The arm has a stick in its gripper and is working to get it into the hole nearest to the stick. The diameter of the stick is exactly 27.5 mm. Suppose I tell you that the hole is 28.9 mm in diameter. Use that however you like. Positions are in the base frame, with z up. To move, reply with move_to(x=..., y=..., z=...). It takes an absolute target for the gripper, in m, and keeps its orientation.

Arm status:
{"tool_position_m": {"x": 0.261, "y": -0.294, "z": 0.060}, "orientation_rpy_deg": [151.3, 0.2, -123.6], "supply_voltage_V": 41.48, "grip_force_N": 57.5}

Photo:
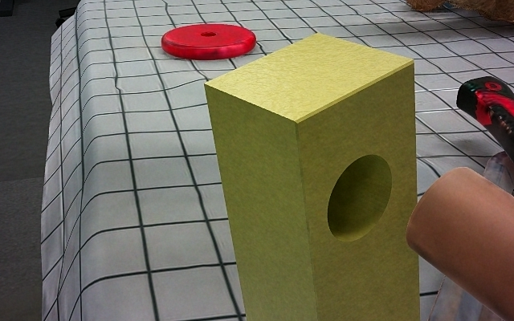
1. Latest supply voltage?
41.48 V
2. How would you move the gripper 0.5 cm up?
move_to(x=0.261, y=-0.294, z=0.065)
